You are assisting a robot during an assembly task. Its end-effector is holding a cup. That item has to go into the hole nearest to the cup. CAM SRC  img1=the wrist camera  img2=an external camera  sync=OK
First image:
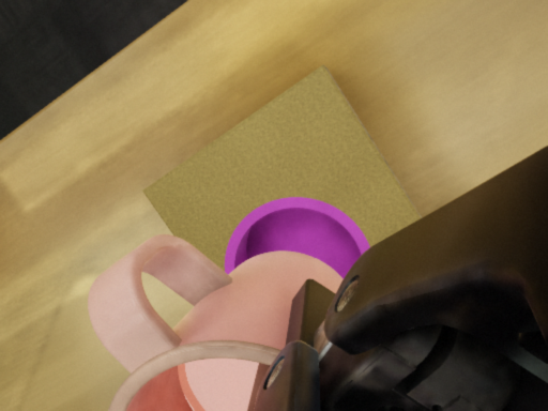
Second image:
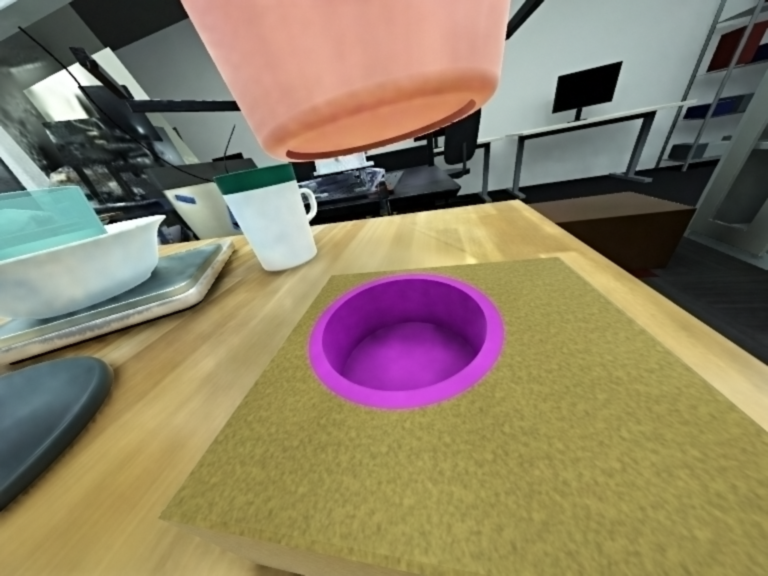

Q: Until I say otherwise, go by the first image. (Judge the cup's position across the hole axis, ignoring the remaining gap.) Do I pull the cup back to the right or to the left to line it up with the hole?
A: left
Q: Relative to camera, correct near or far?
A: Far
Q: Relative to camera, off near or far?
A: Near
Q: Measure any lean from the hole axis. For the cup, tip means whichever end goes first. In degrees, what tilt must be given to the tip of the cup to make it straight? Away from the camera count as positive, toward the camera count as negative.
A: +5.7°
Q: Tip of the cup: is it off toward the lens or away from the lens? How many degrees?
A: Toward the lens, 5.7°
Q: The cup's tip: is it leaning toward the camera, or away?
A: toward
